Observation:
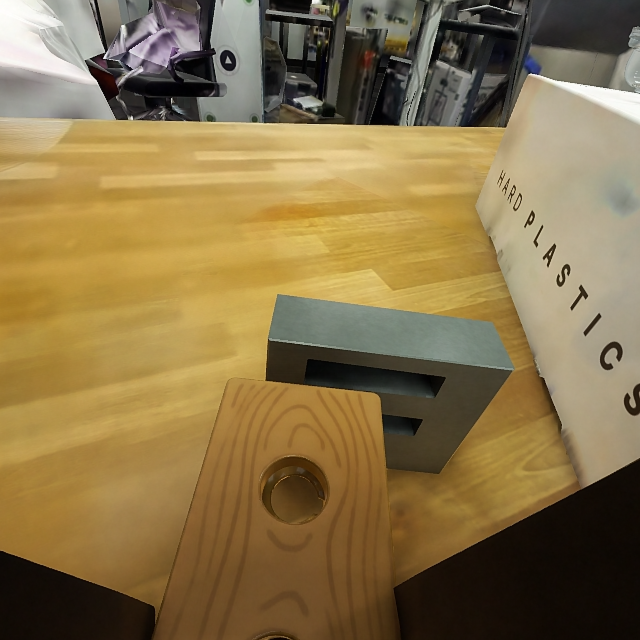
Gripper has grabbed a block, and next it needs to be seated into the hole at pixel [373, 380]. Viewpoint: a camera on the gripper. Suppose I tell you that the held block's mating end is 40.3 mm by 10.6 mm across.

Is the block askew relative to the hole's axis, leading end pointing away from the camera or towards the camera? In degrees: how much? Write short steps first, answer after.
If it were straight, the block would be seen about 52° from end-on
It's seen about 55° from end-on
Its tail end leans 55 - 52 = 3° away from the camera, so its leading end points towards the camera
=> 3° towards
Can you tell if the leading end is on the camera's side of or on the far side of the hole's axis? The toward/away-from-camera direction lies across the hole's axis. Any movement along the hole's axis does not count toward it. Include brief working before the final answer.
Leading end at [303, 391], hole at [373, 380]
Gap along the axis ≈ 8.8 mm
Pushed straight in, it lands at [305, 367]
Its miss has a component of 12.1 px towards the camera
Scale that way ≈ 2.26 px/mm
Offset = 12.1 / 2.26 = 5.4 mm
=> camera's side
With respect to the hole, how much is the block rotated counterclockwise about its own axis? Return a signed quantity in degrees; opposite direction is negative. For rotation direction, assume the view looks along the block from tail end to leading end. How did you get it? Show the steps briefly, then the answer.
Across its leading end, its midline runs from [230, 384] to [375, 398]
Matched to the hole, that would run from [230, 382] to [374, 400]
So it's rolled about 3° counterclockwise
=> 3
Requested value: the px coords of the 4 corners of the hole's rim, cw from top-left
[307, 358], [447, 375], [434, 399], [303, 384]
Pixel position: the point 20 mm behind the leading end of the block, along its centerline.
[295, 462]
